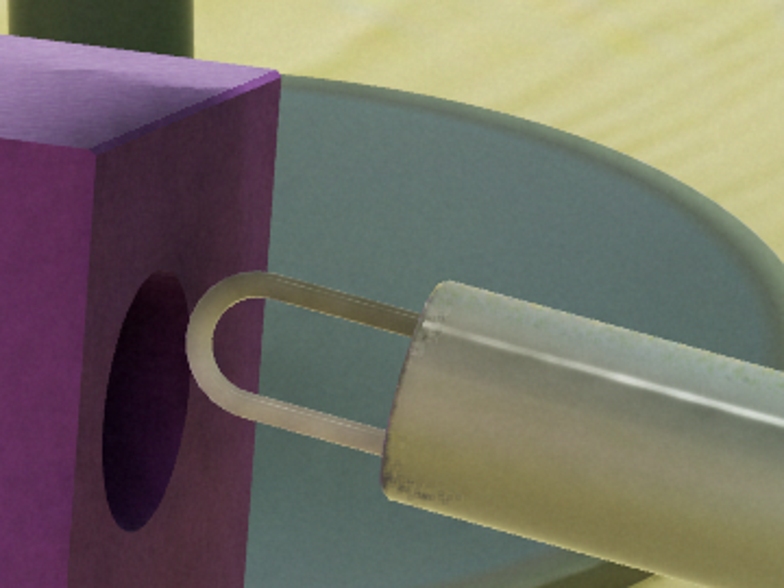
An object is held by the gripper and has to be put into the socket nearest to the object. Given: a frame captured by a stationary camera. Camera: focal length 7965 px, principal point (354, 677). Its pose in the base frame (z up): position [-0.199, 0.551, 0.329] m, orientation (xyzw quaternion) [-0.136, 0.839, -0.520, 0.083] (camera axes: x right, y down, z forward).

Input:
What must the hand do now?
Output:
Swing the object's back end 7° up in the image and 8° closer to the camera, pivoting on its leading end. Move the object 0.6 cm down in the image and 0.3 cm closer to the camera. Then slide it straight in.
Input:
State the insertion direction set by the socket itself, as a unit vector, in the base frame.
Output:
[1.00, 0.00, 0.00]
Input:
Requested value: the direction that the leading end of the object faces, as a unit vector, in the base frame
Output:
[0.98, 0.07, 0.17]
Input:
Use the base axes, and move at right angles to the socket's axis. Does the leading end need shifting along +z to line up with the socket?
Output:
No
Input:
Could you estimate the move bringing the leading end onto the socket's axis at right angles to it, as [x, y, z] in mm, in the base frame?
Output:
[0.0, 5.1, -4.5]
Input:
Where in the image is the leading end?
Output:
(188, 326)
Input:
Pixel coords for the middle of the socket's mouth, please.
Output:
(147, 400)
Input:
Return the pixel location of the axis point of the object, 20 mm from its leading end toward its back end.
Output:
(430, 392)
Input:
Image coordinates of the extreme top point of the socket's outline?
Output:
(165, 269)
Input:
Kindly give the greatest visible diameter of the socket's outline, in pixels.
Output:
265
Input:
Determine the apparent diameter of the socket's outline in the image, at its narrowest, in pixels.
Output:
82
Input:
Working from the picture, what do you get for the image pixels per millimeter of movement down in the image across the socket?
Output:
12.8
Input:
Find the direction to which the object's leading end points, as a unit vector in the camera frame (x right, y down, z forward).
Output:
[-0.95, -0.27, 0.14]
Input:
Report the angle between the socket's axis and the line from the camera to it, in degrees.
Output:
72
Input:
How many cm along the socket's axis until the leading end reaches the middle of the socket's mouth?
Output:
0.2 cm
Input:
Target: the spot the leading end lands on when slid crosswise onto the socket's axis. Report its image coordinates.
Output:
(166, 403)
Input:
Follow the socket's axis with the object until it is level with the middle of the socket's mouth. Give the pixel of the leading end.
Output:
(168, 323)
